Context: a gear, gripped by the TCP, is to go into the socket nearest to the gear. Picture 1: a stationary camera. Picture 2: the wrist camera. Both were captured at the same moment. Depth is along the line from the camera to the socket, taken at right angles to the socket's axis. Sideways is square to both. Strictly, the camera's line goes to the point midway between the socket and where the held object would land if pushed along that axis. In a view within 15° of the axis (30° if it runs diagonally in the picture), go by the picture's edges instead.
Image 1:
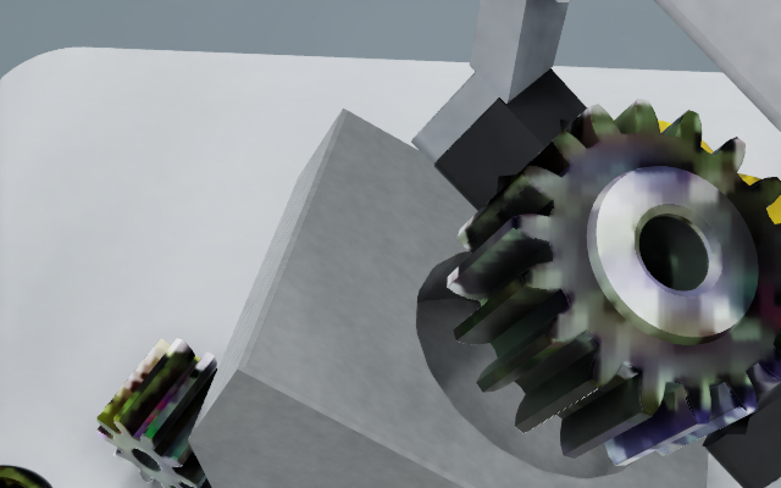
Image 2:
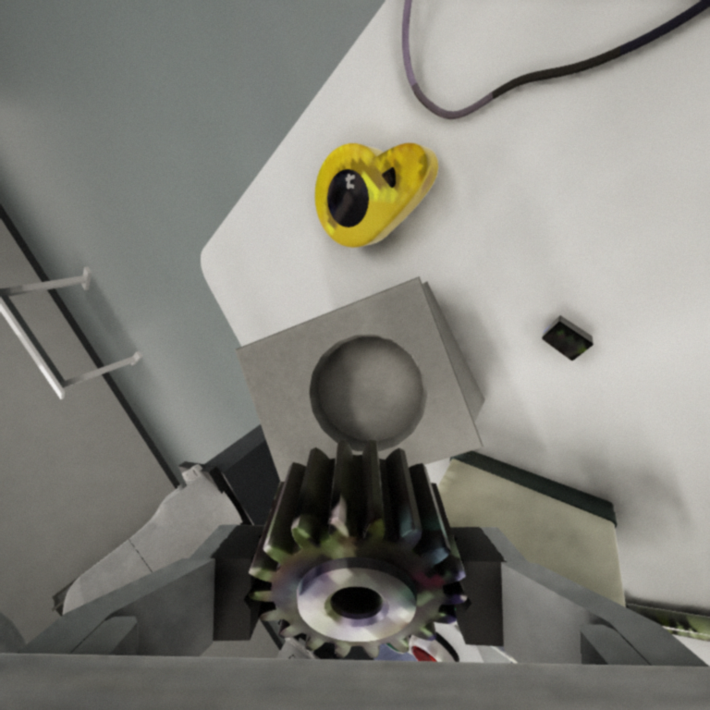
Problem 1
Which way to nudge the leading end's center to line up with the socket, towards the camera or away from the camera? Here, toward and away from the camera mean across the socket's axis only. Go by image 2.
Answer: towards
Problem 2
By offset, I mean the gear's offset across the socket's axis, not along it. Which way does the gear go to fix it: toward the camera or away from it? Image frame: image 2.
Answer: Toward the camera, 27.3 mm.
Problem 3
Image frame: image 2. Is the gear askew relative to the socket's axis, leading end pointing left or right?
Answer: left
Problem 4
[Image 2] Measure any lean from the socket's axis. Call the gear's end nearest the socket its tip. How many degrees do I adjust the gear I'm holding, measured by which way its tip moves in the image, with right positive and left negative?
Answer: 13°
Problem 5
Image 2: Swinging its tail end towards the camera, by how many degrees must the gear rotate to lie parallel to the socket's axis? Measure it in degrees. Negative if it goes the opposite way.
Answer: +17
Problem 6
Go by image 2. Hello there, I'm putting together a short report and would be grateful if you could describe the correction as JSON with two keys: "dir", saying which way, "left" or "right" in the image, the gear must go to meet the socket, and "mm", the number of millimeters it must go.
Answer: {"dir": "left", "mm": 10.6}
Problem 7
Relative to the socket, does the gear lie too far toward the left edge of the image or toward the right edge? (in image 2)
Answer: It lies too far toward the right edge.
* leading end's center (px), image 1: [593, 310]
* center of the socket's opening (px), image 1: [537, 358]
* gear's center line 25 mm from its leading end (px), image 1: [672, 254]
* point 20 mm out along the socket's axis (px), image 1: [595, 295]
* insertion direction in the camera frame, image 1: [-0.46, 0.62, 0.63]
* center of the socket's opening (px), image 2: [366, 393]
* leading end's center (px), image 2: [357, 505]
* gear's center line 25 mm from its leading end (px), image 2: [356, 598]
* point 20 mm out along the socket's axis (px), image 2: [361, 401]
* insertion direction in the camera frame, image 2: [0.14, -0.01, 0.99]
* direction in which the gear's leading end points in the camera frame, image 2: [0.02, -0.35, 0.94]
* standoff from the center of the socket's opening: 38.7 mm
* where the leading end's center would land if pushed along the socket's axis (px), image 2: [368, 458]
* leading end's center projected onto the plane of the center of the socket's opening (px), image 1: [473, 442]
